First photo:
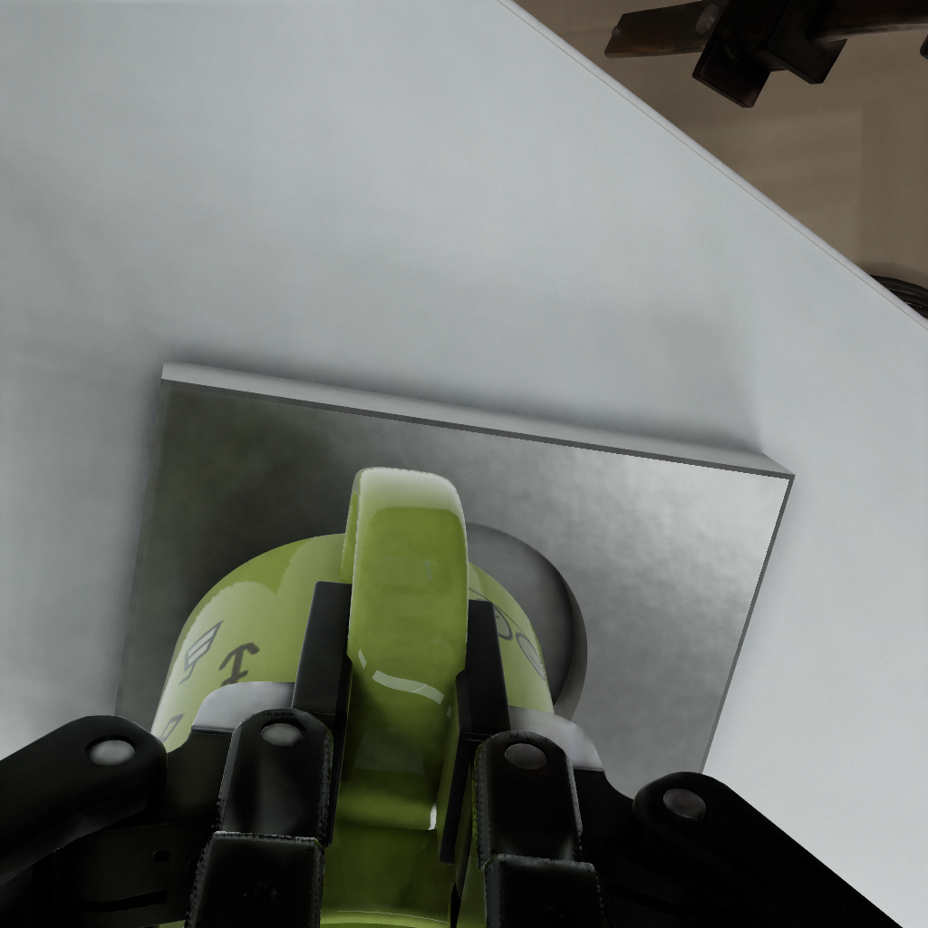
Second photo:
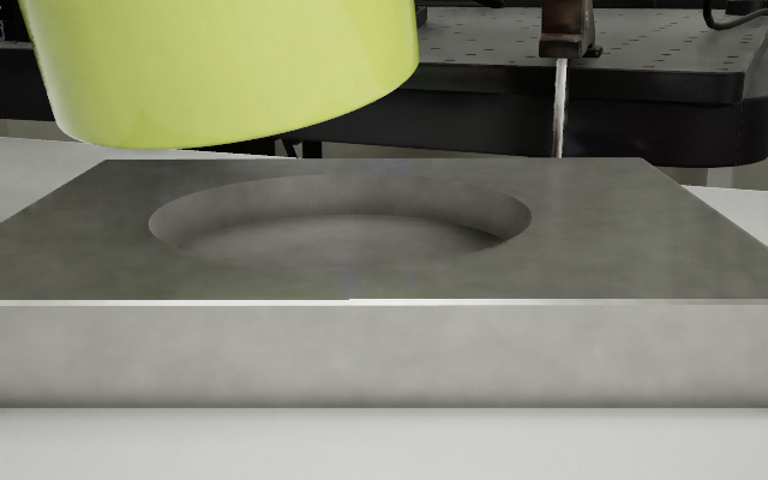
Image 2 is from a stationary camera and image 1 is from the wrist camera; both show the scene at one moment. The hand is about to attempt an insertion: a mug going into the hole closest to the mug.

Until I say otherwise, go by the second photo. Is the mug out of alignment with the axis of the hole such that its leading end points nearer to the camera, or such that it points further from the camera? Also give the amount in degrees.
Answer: Further, 10.7 degrees

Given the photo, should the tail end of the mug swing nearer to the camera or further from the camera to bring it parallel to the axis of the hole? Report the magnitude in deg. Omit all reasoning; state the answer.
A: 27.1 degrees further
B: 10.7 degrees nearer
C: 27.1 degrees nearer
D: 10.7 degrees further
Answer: D

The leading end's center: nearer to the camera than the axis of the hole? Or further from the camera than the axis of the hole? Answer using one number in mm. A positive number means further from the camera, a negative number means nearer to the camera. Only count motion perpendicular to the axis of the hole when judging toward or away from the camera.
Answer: +13

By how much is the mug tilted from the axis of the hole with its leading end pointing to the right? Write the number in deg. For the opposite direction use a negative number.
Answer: +8.0

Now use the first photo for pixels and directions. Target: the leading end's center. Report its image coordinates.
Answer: (360, 688)

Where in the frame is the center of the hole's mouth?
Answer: (428, 676)

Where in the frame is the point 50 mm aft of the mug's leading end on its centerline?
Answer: (352, 865)

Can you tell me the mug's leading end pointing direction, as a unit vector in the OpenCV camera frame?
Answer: [-0.05, -0.48, 0.88]

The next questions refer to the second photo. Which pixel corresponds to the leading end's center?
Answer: (240, 81)

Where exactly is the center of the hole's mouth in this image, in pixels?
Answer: (341, 211)

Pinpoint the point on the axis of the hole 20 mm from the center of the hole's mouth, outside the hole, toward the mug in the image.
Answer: (340, 123)

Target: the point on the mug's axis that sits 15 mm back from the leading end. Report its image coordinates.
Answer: (227, 17)

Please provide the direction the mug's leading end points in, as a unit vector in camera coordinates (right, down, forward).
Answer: [0.13, 0.88, 0.45]

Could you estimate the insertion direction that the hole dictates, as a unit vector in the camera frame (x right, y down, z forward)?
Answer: [0.01, 0.96, 0.27]

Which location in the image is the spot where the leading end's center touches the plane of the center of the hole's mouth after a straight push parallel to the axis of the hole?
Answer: (246, 201)

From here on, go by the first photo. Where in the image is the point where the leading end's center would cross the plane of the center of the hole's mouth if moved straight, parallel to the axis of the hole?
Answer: (345, 630)

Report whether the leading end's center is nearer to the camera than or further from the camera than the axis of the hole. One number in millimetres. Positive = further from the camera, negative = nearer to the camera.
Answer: -20

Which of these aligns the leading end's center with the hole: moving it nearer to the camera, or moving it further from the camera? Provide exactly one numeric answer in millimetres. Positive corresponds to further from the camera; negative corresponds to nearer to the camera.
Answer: +20
